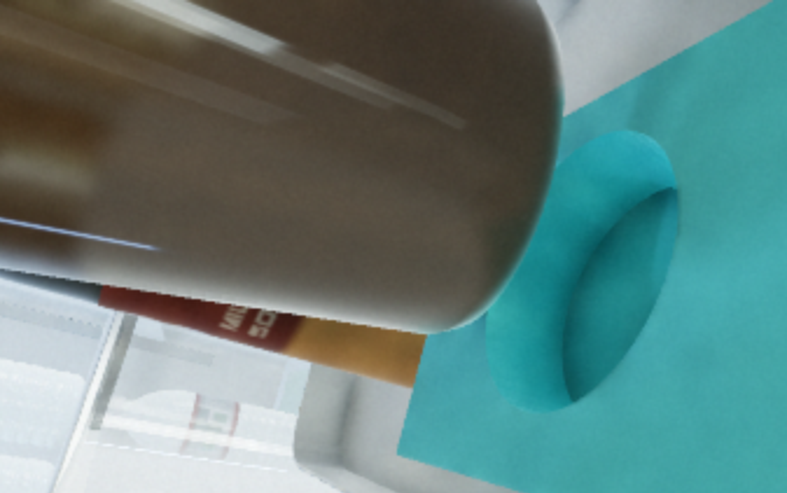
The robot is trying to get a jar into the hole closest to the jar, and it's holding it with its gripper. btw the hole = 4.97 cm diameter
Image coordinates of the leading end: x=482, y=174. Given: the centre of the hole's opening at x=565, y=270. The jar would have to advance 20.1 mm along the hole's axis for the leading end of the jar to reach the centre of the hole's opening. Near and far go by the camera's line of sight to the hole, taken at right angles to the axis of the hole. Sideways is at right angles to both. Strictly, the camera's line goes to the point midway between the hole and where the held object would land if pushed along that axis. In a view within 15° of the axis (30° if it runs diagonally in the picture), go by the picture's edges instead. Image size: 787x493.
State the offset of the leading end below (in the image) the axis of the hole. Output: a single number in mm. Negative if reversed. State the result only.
-7.4
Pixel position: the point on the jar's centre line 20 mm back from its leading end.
x=342, y=127
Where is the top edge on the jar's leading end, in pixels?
x=529, y=7
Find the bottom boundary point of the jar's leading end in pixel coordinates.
x=441, y=320
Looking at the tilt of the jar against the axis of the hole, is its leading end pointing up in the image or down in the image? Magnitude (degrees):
9 degrees up
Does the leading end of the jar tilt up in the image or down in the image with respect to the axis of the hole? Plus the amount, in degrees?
9 degrees up
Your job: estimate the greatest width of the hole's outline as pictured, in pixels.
302
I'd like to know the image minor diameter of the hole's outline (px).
160
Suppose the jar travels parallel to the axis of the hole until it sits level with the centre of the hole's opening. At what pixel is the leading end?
x=584, y=230
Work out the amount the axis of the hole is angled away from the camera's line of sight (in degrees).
58
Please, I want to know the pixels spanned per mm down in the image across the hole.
5.9
